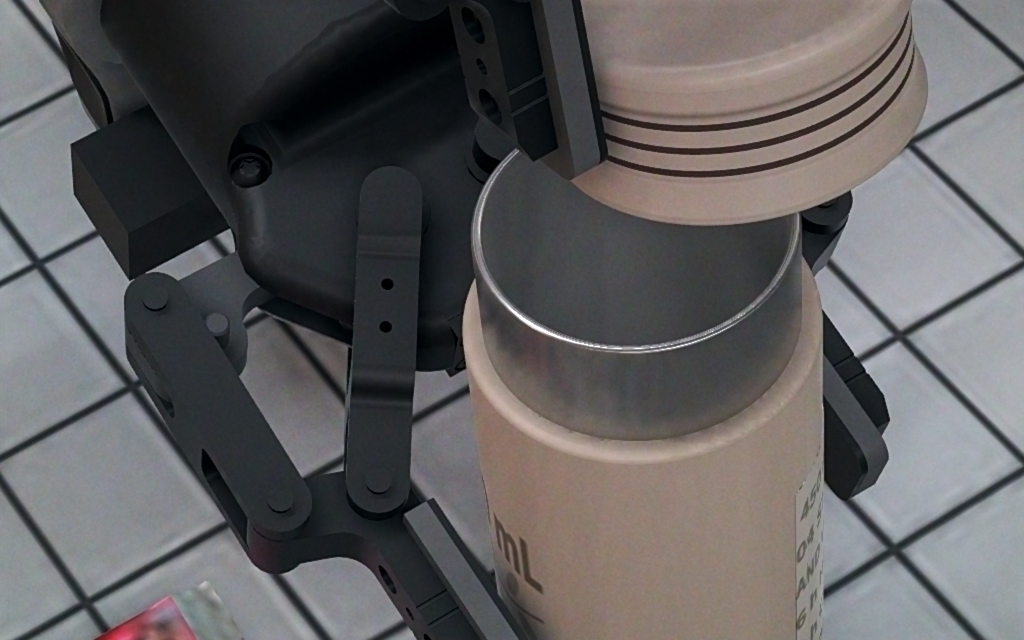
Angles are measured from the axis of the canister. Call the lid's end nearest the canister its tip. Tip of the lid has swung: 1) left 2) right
2
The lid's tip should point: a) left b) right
a
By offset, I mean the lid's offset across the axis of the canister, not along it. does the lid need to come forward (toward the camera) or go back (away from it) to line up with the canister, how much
forward, 10.4 mm
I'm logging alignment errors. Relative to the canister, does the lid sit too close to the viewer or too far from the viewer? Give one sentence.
It sits too far from the viewer.
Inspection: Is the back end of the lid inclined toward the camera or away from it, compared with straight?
The back end is inclined 10° away from the camera.
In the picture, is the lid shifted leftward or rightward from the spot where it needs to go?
It's shifted rightward.
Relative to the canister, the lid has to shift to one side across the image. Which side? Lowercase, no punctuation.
left
